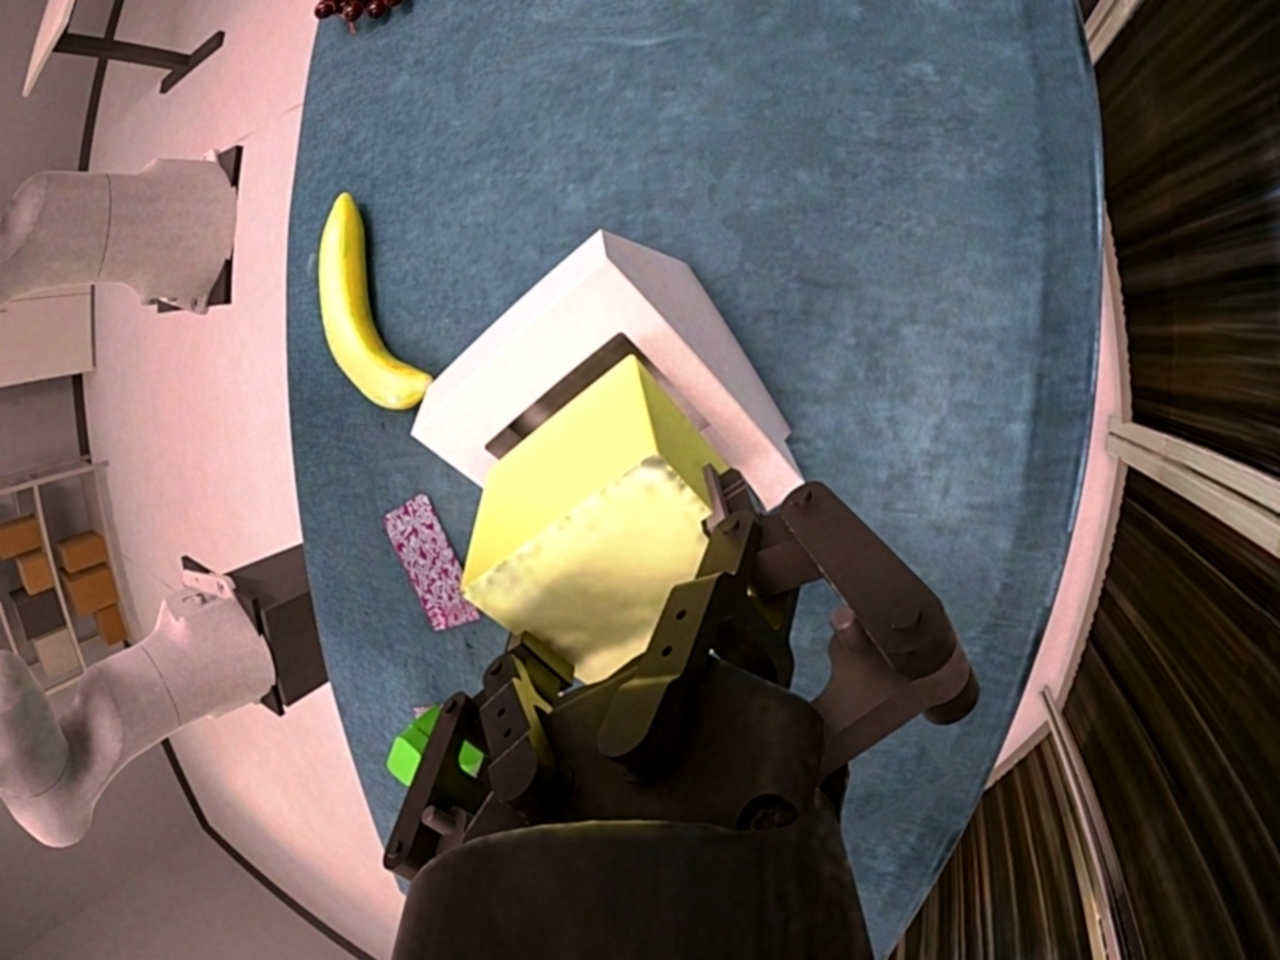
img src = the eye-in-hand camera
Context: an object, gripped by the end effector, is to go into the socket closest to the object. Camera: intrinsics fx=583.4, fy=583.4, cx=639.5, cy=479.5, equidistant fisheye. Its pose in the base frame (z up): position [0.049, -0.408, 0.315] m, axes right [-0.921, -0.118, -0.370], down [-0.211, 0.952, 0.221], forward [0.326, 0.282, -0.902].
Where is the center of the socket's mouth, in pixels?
x=610, y=448
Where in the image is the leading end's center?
x=617, y=476
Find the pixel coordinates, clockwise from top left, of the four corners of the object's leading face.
x=486, y=468, x=632, y=352, x=742, y=483, x=605, y=575
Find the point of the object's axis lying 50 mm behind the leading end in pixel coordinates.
x=626, y=560
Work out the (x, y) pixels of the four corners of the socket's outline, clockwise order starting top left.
x=481, y=446, x=621, y=329, x=735, y=450, x=603, y=539
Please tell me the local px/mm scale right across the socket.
2.5
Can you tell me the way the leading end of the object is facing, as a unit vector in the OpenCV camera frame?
[-0.09, -0.52, 0.85]
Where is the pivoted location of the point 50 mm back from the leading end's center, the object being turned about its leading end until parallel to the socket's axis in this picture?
x=629, y=575
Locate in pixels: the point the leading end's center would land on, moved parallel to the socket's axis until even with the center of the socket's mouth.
x=614, y=454
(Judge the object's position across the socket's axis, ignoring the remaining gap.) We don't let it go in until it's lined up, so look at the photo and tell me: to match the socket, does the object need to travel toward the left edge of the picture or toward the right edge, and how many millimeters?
Toward the left edge, 1 mm
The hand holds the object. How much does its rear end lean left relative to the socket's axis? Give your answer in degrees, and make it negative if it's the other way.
0
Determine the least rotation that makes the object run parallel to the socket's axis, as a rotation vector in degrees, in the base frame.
[-7, -2, -3]
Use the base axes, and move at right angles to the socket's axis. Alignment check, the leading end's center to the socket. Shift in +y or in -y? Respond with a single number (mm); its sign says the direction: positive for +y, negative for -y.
-3
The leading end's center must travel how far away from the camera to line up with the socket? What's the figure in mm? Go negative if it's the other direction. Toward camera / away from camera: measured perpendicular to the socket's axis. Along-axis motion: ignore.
-3
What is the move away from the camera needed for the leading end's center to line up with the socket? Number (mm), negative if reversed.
-3
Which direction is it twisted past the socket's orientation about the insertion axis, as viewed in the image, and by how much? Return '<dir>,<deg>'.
clockwise,2
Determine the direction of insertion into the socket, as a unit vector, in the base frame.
[0.48, -0.37, -0.79]
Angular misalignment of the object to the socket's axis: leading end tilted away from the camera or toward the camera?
Away
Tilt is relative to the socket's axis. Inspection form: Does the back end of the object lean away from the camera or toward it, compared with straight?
The back end leans 8° toward the camera.
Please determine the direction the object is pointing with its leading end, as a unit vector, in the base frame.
[0.47, -0.25, -0.85]
